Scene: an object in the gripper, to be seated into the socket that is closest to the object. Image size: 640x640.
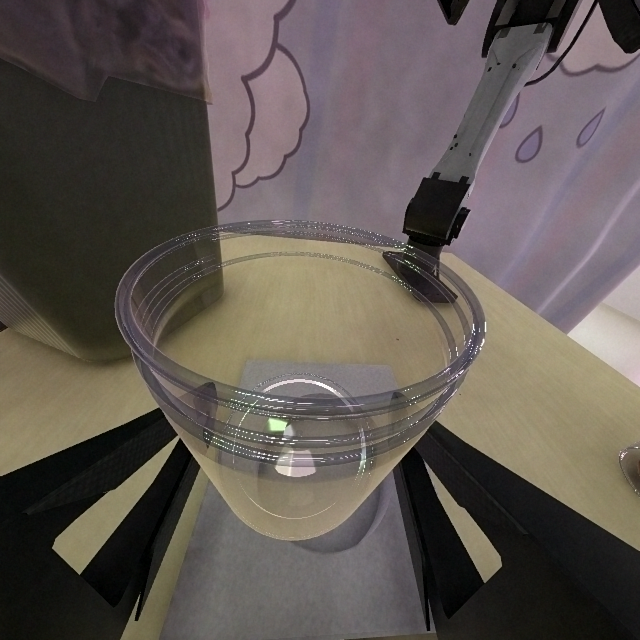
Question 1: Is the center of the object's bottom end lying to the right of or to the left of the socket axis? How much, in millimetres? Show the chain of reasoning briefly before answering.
Bottom at (299, 436), socket at (324, 453)
Gap along the axis ≈ 20.7 mm
Pushed straight in, it lands at (297, 451)
Its miss has a component of 26.7 px to the left
Scale that way ≈ 1.66 px/mm
Offset = 26.7 / 1.66 = 16.1 mm
Final answer: Left, 16.1 mm
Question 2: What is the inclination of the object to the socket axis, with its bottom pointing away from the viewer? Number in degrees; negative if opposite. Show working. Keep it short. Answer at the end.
If it were straight, the object would be seen about 24° from end-on
It's seen about 23° from end-on
Its rear end leans 24 - 23 = 1° toward the viewer, so its bottom points away from the viewer
Final answer: 1
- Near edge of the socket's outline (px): (310, 550)
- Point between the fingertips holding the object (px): (302, 399)
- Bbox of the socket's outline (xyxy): [254, 393, 392, 552]
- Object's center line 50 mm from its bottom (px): (303, 381)
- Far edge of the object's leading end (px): (312, 379)
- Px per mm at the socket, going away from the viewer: 1.8
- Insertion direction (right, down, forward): [-0.10, 0.79, 0.61]
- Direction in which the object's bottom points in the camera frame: [-0.10, 0.78, 0.62]
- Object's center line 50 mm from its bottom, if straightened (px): (304, 379)
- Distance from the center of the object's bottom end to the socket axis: 16.3 mm
